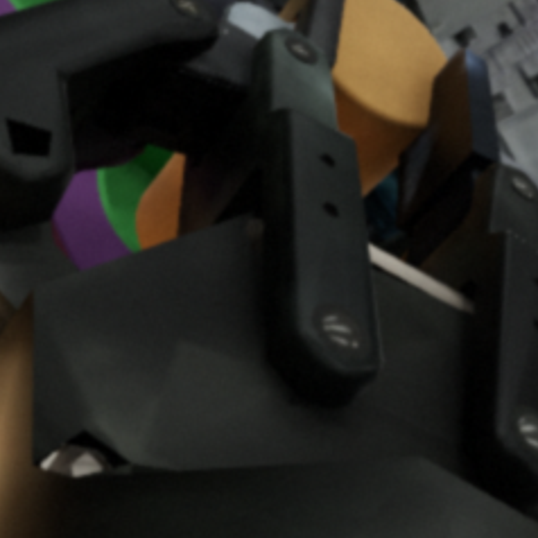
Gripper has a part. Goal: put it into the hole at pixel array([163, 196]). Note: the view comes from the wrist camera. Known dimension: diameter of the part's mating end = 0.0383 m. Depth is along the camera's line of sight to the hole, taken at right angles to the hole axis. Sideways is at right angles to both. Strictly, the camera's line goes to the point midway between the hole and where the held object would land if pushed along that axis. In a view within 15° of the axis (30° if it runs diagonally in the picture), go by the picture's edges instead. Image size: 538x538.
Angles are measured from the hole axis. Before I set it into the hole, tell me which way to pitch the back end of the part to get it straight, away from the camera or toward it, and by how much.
Away from the camera by 5°

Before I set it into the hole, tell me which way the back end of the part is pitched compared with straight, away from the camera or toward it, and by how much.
Toward the camera by 5°

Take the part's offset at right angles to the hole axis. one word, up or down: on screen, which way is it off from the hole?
down

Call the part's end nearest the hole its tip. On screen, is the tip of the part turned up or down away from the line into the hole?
down

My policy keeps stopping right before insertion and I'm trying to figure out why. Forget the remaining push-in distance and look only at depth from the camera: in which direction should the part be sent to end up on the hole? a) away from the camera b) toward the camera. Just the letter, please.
a

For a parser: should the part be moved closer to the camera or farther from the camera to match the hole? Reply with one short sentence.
It should be moved farther from the camera.

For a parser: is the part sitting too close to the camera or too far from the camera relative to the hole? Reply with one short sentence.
It is too close to the camera.
